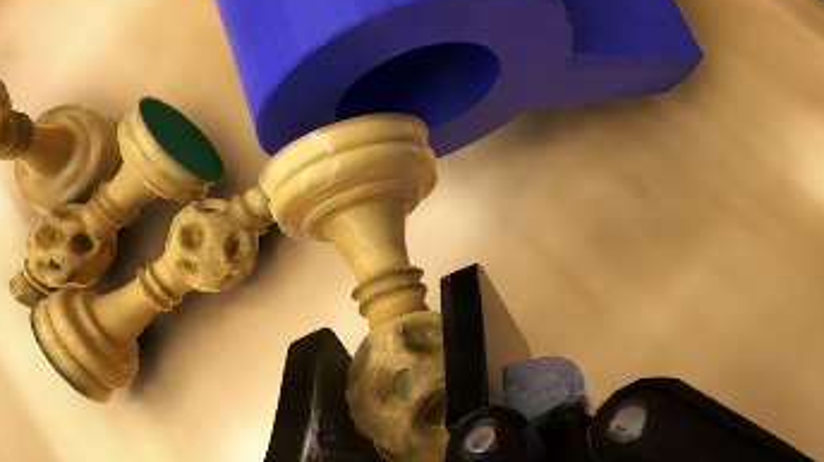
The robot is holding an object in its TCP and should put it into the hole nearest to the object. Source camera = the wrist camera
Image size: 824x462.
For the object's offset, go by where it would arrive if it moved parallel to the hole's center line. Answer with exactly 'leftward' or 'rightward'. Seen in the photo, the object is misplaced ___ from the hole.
leftward
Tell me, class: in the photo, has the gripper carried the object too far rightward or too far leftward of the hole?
It has carried it too far leftward.
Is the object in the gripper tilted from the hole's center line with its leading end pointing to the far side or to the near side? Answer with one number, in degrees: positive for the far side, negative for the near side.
-4
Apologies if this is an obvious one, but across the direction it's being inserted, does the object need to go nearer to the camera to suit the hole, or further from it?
further
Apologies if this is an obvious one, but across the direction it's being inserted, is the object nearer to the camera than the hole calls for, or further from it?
nearer
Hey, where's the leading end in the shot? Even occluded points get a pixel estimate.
(344, 157)
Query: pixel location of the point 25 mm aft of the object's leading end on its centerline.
(388, 286)
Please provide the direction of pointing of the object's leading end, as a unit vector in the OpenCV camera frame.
[-0.32, -0.88, 0.35]
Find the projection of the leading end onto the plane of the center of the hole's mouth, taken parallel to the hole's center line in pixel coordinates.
(330, 116)
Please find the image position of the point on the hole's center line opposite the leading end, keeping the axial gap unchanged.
(434, 134)
